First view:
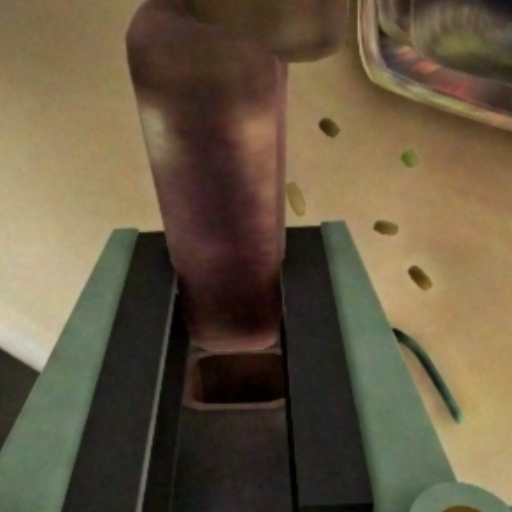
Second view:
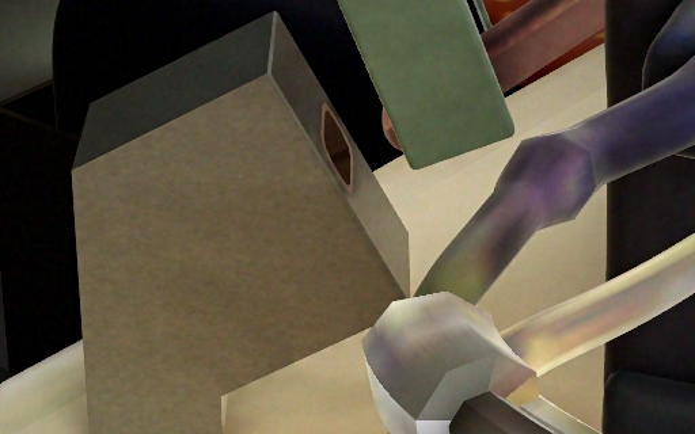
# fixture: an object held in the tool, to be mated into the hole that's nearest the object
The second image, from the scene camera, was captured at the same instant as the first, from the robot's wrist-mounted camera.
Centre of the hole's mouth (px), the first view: x=240, y=377
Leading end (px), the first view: x=239, y=335
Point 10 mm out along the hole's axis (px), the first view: x=239, y=348
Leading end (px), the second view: x=388, y=132
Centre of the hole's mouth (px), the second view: x=337, y=147
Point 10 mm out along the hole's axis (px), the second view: x=378, y=127
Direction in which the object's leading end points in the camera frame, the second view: [-0.81, 0.54, 0.26]
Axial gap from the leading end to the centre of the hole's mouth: 11.2 mm
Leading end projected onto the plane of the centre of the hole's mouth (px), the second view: x=342, y=155
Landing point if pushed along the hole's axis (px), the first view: x=240, y=368
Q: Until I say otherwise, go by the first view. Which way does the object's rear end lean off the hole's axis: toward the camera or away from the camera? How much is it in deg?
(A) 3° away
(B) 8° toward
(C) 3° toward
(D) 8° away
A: B
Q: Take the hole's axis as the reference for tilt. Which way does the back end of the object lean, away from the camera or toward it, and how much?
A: Toward the camera, 8 degrees.
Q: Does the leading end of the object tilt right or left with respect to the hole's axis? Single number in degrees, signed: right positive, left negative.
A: +2
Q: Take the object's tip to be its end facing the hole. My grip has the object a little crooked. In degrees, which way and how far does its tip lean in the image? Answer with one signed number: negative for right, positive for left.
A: -2°
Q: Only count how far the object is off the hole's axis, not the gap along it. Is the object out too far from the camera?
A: Yes
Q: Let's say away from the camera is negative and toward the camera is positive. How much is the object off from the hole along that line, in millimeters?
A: -2.1 mm
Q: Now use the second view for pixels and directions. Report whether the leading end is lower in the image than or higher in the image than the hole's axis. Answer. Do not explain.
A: Lower
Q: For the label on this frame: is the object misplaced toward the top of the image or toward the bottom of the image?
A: Bottom
